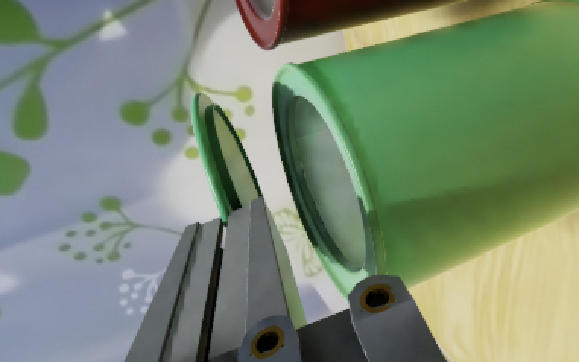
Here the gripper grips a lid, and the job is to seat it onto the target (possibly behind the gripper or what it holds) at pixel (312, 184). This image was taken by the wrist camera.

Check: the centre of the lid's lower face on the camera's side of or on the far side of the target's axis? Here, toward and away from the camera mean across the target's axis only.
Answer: Far side
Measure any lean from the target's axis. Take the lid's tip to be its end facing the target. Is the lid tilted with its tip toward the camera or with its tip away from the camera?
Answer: It's tilted 13° with its tip toward the camera.
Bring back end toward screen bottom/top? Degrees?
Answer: Toward screen top, 4°
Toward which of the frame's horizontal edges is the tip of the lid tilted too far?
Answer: Toward the top edge
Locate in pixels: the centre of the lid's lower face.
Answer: [248, 183]
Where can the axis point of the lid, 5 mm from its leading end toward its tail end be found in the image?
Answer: [237, 187]
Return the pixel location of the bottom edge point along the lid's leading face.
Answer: [280, 267]
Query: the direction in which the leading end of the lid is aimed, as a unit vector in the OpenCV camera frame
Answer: [0.92, -0.38, 0.06]
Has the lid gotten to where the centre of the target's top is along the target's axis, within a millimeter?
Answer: No
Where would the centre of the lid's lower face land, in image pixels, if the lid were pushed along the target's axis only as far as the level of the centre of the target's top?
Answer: [300, 166]
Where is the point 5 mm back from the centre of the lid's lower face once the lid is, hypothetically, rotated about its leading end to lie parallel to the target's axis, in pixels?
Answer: [237, 187]
